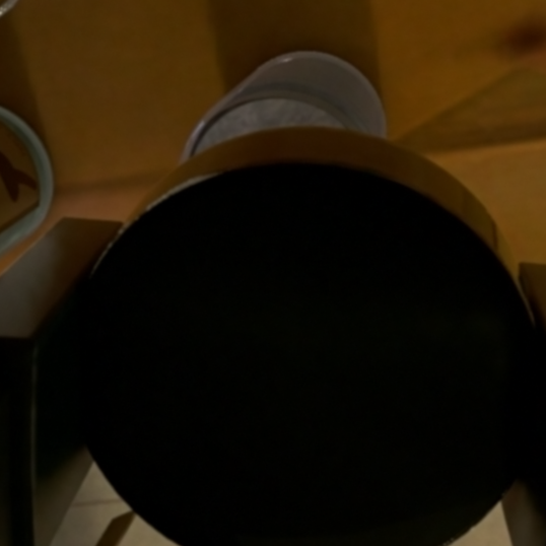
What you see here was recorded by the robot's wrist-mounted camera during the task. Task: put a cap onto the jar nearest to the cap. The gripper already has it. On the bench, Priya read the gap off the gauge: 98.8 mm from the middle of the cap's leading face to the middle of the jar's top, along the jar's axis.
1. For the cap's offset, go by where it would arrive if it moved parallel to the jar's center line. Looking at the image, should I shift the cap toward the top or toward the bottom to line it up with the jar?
Shift it toward the bottom of the image.

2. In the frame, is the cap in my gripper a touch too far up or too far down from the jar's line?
up

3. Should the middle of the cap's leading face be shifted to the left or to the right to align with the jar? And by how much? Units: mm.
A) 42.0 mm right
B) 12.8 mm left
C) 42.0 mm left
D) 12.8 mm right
B

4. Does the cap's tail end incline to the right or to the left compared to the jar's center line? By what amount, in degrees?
1° left

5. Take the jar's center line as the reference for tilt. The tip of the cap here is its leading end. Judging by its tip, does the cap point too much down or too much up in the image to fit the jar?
up

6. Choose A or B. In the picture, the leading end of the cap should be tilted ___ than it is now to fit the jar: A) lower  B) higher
A

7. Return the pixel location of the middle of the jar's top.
(279, 193)

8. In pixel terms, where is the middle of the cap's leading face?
(312, 336)

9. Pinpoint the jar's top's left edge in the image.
(186, 192)

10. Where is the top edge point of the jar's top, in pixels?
(278, 97)

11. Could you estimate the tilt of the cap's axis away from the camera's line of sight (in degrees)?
26

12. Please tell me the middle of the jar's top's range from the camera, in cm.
20.5 cm

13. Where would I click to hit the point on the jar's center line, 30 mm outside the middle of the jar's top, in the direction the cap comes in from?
(263, 230)

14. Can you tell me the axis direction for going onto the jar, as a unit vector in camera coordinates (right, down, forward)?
[0.05, -0.33, 0.94]

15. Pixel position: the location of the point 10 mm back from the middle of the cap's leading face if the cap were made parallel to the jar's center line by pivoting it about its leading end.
(305, 371)

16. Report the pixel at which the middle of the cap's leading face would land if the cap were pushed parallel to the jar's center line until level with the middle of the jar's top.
(344, 163)

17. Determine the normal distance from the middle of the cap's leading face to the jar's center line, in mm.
14.1
